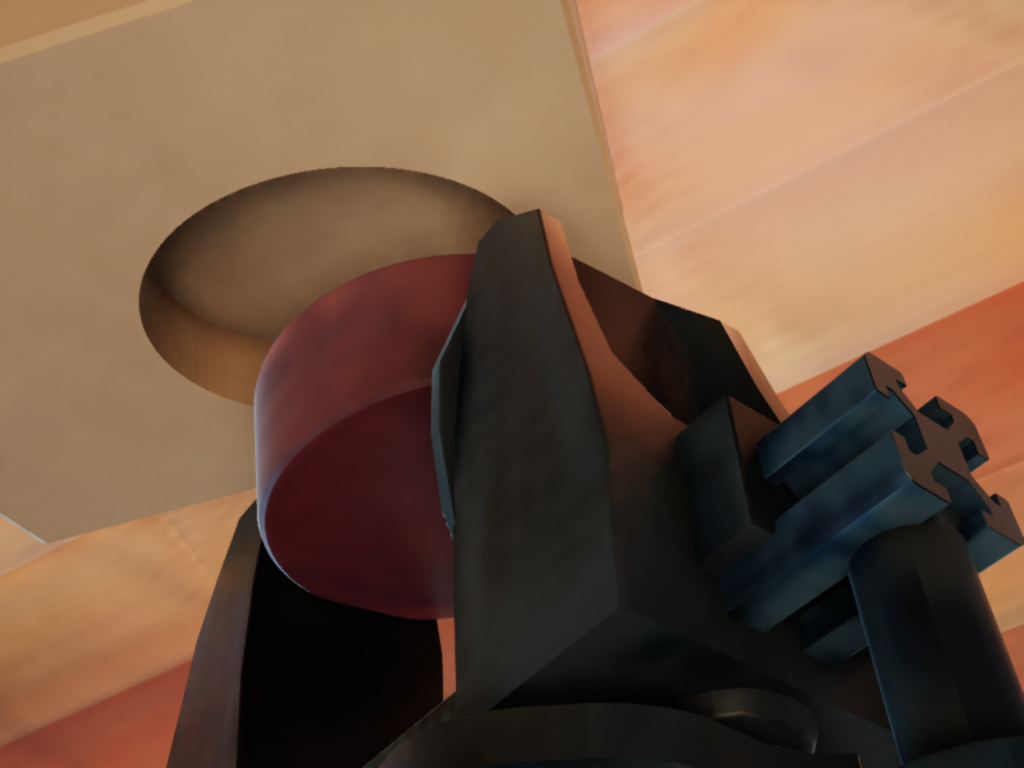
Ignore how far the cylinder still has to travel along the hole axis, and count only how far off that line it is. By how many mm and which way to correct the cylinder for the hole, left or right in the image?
9 mm left
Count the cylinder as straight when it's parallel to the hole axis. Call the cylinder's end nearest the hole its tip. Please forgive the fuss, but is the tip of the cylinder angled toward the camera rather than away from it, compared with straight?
No
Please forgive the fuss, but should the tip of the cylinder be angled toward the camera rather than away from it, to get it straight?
Yes
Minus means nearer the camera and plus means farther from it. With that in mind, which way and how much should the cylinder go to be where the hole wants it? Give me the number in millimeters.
-7 mm
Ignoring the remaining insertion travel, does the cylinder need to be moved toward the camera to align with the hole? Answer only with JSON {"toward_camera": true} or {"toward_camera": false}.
{"toward_camera": true}
